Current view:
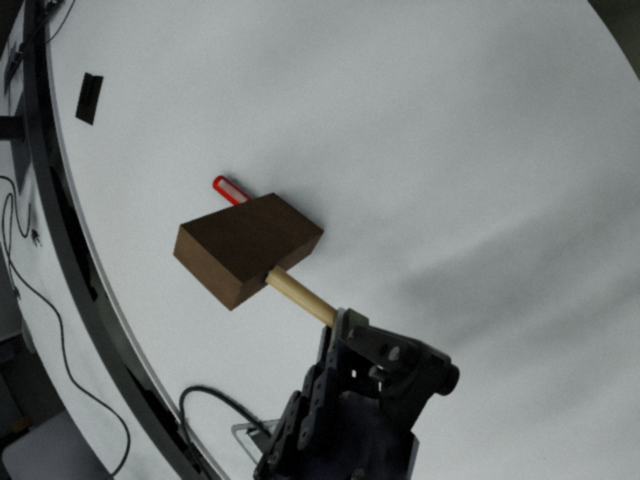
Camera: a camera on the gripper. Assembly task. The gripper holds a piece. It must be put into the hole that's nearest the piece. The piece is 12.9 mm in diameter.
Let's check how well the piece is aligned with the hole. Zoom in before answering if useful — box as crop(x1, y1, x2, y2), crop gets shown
crop(240, 230, 350, 340)
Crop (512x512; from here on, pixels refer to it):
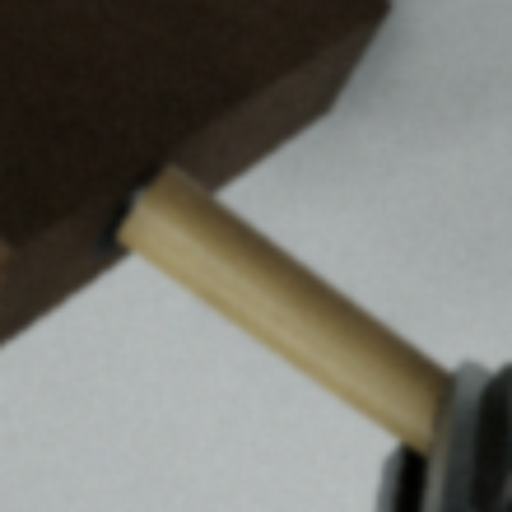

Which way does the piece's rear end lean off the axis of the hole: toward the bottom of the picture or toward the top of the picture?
up

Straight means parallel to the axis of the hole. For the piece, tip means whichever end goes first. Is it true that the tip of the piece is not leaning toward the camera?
No

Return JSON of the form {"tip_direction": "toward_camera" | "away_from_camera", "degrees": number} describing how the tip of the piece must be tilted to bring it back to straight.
{"tip_direction": "away_from_camera", "degrees": 6}

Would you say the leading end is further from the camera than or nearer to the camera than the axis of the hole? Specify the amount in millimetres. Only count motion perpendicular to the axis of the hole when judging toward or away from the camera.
Hard to tell from this view: probably between 13.0 mm nearer and 1.0 mm nearer. I'd look again from closer, or from another side.

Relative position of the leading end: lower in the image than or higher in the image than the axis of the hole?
higher

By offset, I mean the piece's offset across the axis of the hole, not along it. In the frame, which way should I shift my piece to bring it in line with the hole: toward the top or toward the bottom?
bottom
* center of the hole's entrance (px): [128, 216]
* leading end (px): [145, 202]
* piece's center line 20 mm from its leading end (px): [261, 288]
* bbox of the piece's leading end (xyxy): [117, 165, 173, 240]
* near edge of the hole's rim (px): [119, 209]
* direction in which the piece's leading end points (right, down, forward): [-0.81, -0.58, 0.08]
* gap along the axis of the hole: 2.5 mm
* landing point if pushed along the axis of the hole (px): [132, 191]
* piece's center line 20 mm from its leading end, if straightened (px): [254, 294]
